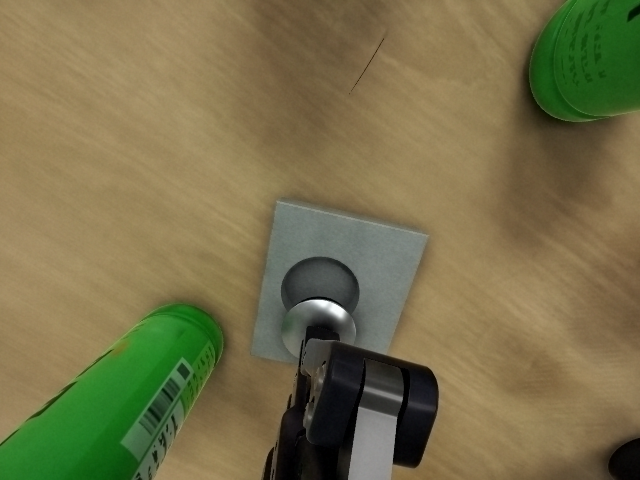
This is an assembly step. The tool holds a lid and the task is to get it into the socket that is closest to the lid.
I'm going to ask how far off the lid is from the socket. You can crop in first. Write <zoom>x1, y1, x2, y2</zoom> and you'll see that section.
<zoom>220, 220, 410, 410</zoom>
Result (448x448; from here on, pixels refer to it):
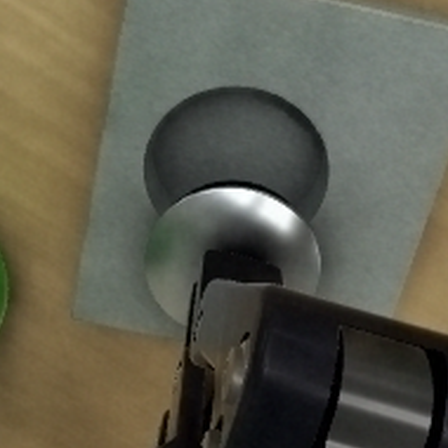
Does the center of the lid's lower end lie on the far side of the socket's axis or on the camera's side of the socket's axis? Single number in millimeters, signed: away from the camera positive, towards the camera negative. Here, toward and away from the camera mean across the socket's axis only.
24
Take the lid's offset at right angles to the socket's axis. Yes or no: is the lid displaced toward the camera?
No
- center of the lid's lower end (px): (233, 248)
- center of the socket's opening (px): (235, 173)
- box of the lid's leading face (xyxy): [157, 179, 309, 312]
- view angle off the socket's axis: 28.4°
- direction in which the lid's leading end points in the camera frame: [0.02, -0.27, 0.96]
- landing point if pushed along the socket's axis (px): (233, 245)
